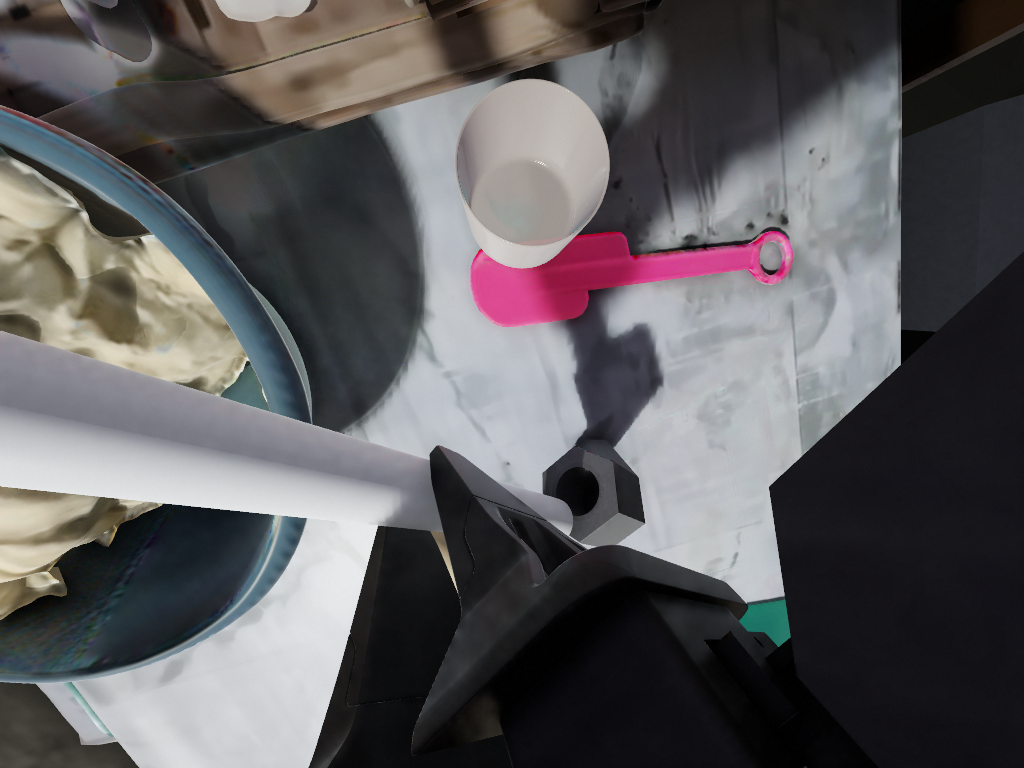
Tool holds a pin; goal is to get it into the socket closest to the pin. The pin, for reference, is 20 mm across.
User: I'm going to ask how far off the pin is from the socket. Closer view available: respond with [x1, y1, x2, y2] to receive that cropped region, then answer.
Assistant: [480, 410, 660, 590]
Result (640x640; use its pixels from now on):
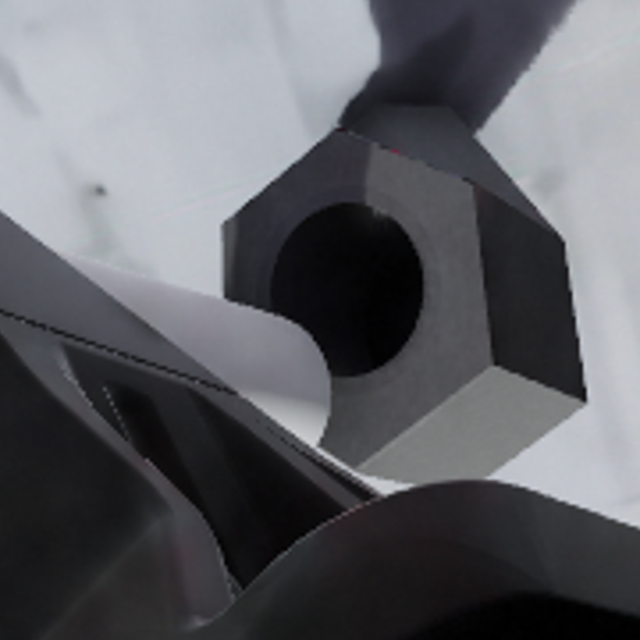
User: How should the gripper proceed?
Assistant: Tilt the pin's back end 2 degrees away from the viewer, pivoting on its leading end. Shift the pin 16 mm toward the top of the picture and 6 mm toward the viewer. Then guide it straight in.
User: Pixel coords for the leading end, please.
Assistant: (264, 392)
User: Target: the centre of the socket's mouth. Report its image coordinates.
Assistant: (344, 287)
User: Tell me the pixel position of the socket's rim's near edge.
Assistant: (421, 310)
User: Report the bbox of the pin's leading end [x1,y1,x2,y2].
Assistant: [200, 314, 332, 475]
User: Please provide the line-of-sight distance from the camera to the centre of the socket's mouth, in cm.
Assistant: 17.6 cm
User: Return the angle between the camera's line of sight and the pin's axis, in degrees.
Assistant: 29
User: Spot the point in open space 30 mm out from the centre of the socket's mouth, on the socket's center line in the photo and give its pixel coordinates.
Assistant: (225, 237)
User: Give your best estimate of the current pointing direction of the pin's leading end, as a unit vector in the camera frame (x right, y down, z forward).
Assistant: [0.58, 0.39, 0.72]
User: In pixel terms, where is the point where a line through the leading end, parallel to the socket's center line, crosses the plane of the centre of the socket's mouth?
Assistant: (276, 396)
